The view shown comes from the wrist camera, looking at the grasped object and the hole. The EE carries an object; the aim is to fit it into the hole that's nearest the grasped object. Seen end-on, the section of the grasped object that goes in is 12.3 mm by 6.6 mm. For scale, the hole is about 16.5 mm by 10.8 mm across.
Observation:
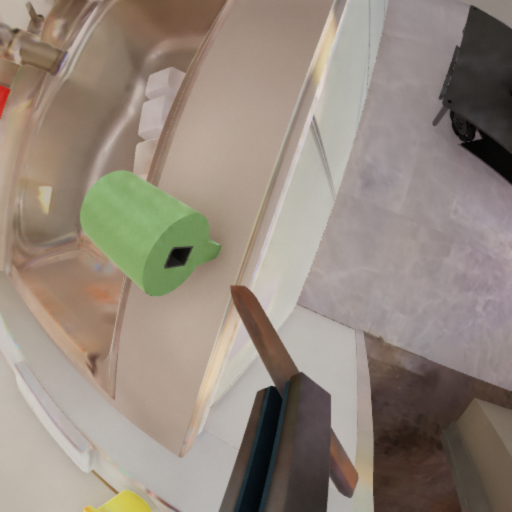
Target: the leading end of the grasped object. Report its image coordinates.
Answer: [237, 285]
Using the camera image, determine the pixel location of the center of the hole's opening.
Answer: [178, 257]
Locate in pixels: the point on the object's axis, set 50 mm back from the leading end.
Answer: [291, 386]
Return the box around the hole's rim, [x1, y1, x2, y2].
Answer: [166, 247, 190, 266]
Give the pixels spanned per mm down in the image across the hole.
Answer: 1.9
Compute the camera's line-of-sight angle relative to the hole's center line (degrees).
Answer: 61°
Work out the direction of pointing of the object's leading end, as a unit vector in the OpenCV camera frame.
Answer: [-0.46, -0.81, 0.36]
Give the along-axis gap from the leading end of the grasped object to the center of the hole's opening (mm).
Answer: 38.2 mm
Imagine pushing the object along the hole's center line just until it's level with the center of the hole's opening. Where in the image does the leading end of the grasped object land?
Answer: [176, 243]
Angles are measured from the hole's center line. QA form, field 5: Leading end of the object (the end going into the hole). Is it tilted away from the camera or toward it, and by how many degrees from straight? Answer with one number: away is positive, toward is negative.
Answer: 4°
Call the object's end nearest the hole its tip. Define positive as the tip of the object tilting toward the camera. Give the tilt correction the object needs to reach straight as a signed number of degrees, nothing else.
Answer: 4
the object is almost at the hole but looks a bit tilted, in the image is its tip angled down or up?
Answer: its tip is angled up.
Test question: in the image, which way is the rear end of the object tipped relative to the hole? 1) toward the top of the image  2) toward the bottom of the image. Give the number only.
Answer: 2
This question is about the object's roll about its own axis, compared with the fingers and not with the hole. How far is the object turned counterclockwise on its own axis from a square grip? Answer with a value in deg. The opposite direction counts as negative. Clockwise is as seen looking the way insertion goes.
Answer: -5
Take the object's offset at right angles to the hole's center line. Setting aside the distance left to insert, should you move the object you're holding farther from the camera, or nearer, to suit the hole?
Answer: Farther
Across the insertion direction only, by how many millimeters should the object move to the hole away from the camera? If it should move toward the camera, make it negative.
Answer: +10.1 mm
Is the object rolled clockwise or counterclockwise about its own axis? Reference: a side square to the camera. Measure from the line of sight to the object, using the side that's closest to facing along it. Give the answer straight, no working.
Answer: counterclockwise
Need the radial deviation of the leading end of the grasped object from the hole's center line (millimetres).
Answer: 11.2 mm
